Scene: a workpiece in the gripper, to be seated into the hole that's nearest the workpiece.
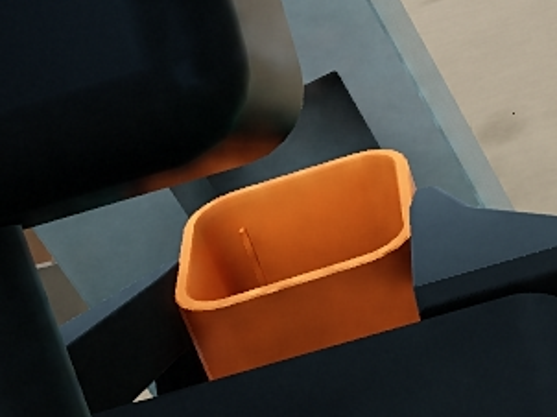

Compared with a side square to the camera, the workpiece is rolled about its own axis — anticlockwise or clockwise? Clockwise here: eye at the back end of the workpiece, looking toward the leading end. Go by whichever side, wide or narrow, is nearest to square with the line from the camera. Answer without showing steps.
Anticlockwise
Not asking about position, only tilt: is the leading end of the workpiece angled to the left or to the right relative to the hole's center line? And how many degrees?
0 degrees
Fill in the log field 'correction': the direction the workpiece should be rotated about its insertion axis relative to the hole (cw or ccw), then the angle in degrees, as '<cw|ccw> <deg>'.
ccw 10
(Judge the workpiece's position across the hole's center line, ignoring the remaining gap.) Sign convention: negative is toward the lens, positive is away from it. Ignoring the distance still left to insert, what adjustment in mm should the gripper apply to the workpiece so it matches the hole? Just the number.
2.6
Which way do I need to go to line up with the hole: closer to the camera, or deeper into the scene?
Deeper into the scene.
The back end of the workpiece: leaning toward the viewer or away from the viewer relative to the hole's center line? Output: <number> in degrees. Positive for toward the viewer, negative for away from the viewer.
4
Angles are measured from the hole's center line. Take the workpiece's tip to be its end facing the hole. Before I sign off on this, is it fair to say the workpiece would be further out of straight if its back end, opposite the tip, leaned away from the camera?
No
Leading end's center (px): (333, 275)
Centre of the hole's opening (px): (297, 204)
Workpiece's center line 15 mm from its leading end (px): (335, 328)
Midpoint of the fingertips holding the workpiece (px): (316, 265)
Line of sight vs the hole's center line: 29 degrees
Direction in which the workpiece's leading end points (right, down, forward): [-0.06, -0.34, 0.94]
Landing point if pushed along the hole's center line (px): (329, 189)
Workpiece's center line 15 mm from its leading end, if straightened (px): (335, 335)
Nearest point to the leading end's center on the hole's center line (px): (298, 292)
